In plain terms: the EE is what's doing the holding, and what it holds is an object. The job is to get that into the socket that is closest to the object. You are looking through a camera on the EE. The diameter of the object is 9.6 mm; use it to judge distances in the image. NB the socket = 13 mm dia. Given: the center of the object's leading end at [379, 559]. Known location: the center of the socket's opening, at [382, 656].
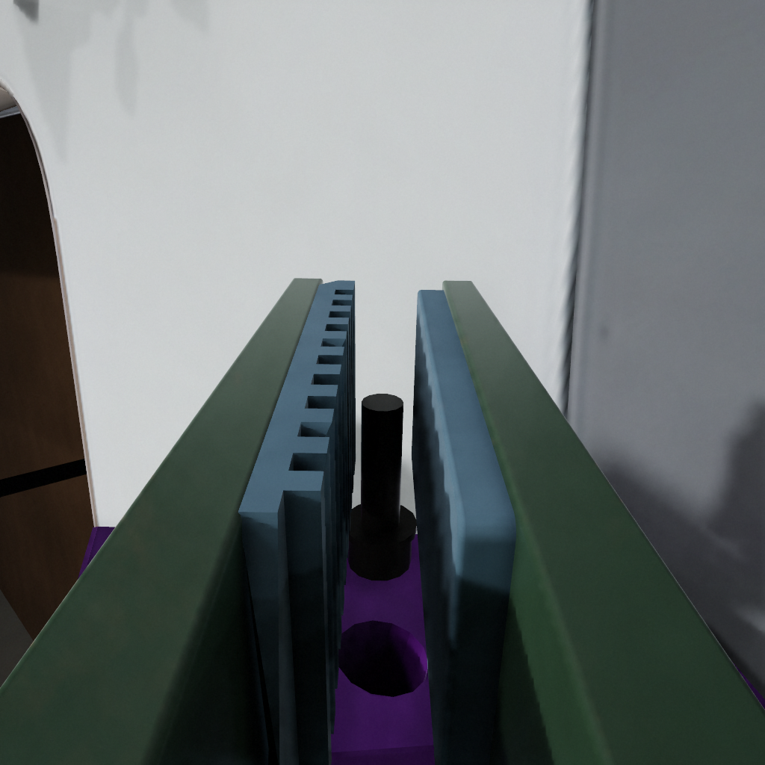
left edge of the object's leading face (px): [348, 555]
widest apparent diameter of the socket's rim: 95 px
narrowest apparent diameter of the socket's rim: 72 px
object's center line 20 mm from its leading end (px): [382, 424]
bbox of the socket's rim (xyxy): [335, 620, 428, 697]
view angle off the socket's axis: 45°
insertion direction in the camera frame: [-0.19, 0.90, 0.39]
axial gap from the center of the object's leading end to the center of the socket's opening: 13.8 mm
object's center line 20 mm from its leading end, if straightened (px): [411, 427]
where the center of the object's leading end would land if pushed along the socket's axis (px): [360, 637]
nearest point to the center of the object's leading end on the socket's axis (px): [403, 577]
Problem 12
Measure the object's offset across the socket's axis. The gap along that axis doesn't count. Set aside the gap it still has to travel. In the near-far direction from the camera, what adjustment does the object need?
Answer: Move it nearer the camera.
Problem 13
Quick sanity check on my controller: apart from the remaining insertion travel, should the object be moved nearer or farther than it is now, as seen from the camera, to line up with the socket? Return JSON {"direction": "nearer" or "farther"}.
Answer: {"direction": "nearer"}
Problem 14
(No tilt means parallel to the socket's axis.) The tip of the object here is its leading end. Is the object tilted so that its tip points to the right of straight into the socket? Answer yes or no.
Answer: yes
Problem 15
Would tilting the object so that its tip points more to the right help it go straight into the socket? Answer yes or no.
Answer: no
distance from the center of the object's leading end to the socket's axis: 4.2 mm
